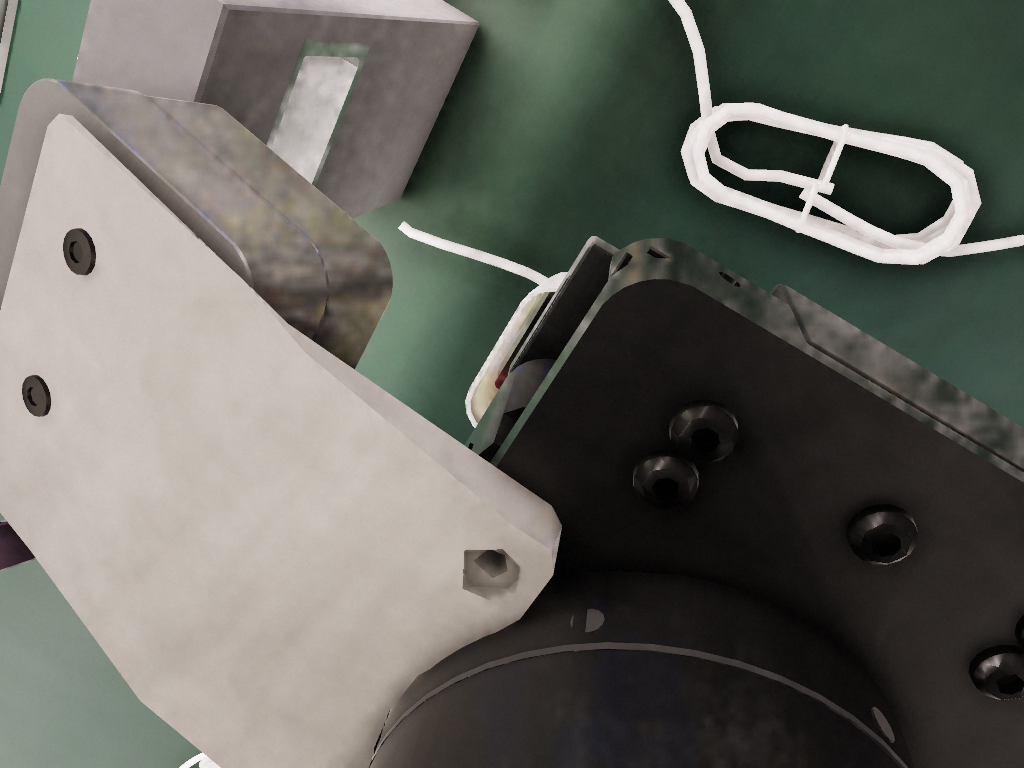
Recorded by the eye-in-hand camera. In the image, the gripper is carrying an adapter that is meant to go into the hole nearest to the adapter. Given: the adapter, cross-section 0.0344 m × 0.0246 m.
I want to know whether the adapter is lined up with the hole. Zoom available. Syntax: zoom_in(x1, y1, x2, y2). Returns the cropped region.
zoom_in(80, 0, 660, 580)
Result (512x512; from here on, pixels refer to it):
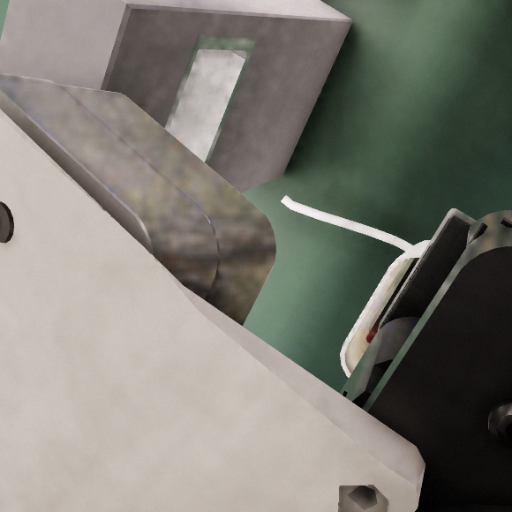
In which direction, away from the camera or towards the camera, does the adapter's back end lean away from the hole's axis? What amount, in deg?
away, 1°
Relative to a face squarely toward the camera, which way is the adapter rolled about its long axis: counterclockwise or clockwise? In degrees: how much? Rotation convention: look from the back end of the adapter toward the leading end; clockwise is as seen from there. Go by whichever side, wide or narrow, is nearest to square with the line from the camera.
counterclockwise, 17°
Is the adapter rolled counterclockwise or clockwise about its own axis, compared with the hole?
clockwise
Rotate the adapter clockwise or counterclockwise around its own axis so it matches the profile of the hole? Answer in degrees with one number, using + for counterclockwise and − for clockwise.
7
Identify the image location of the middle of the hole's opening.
(199,118)
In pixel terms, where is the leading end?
(377,294)
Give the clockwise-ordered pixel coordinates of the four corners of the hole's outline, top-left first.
(198,49), (249,47), (200,173), (146,192)
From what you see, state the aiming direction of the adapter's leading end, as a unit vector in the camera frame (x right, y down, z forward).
[-0.85, -0.53, 0.02]
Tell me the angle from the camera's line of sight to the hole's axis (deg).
68°
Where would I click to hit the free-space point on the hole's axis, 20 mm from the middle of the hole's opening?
(270,162)
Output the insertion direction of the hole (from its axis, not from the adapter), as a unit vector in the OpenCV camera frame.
[-0.85, -0.53, 0.04]
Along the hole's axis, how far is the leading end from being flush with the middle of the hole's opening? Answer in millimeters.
58 mm
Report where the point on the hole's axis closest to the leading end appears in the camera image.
(406,246)
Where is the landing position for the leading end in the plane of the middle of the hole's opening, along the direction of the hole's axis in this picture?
(171,166)
